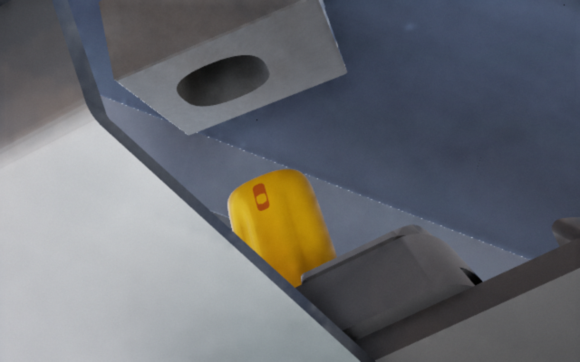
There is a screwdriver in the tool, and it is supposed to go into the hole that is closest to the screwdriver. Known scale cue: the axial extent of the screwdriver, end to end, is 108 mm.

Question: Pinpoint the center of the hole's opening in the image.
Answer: [224, 82]
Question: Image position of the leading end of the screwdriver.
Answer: [267, 188]
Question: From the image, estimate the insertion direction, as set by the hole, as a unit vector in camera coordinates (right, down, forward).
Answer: [-0.27, -0.91, 0.32]
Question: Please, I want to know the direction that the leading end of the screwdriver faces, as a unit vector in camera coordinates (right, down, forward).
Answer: [-0.26, -0.81, 0.52]
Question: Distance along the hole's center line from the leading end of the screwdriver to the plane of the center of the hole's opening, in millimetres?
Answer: 31 mm
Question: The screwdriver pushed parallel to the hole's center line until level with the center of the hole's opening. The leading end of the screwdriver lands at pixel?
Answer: [244, 103]
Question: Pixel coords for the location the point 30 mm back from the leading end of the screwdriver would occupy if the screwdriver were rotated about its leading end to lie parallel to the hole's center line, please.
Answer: [293, 279]
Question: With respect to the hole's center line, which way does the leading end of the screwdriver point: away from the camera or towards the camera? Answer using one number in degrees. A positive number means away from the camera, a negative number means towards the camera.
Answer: +13
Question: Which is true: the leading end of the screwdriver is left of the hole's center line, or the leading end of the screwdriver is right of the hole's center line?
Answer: right
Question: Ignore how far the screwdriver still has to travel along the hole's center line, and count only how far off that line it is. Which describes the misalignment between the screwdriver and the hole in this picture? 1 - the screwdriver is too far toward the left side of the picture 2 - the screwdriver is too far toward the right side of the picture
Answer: 2
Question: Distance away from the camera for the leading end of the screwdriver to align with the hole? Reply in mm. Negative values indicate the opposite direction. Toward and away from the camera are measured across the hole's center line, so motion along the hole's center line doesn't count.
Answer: -17
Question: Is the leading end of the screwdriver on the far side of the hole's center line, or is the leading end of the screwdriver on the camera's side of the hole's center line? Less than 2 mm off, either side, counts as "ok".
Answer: far side
